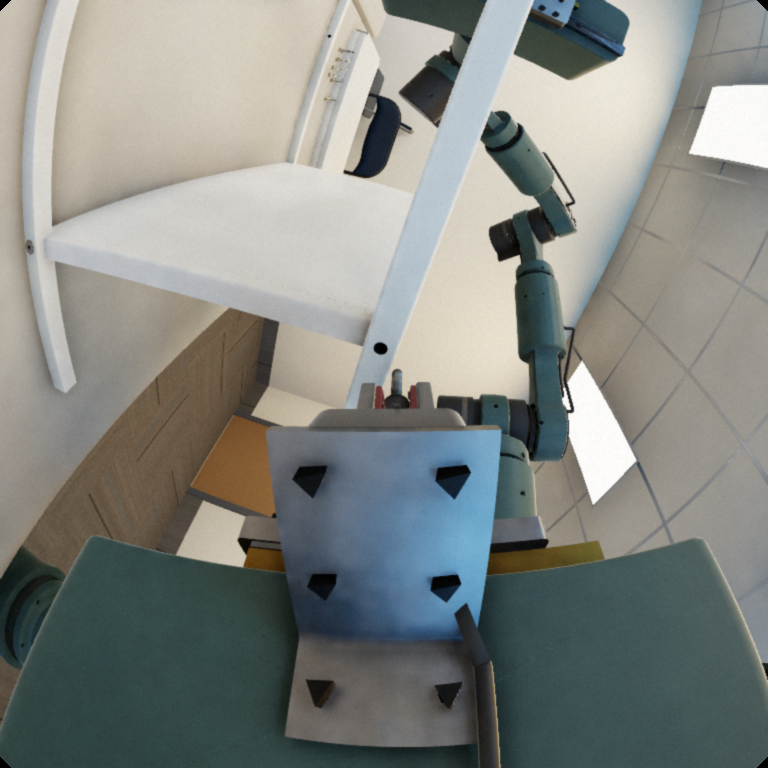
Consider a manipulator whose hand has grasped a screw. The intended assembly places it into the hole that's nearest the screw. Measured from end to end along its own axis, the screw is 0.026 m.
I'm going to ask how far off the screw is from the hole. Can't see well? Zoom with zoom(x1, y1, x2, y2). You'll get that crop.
zoom(350, 330, 470, 450)
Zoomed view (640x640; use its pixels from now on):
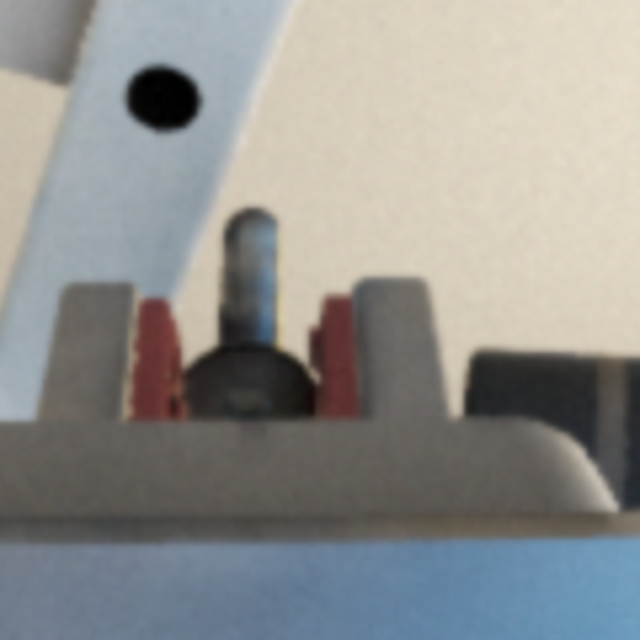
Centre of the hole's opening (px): (162, 99)
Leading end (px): (252, 229)
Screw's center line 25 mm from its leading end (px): (247, 401)
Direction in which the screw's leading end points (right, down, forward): [0.05, -0.51, 0.86]

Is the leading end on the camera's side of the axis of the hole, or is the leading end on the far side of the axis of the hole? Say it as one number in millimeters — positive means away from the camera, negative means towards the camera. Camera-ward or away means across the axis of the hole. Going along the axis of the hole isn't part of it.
6.5

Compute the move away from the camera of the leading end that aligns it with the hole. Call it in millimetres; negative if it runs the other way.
-6.5

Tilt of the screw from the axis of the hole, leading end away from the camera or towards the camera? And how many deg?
Away, 5.4°

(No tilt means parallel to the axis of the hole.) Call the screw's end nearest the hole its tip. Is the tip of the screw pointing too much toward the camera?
No

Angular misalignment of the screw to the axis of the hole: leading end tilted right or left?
Left
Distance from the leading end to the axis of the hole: 11.4 mm
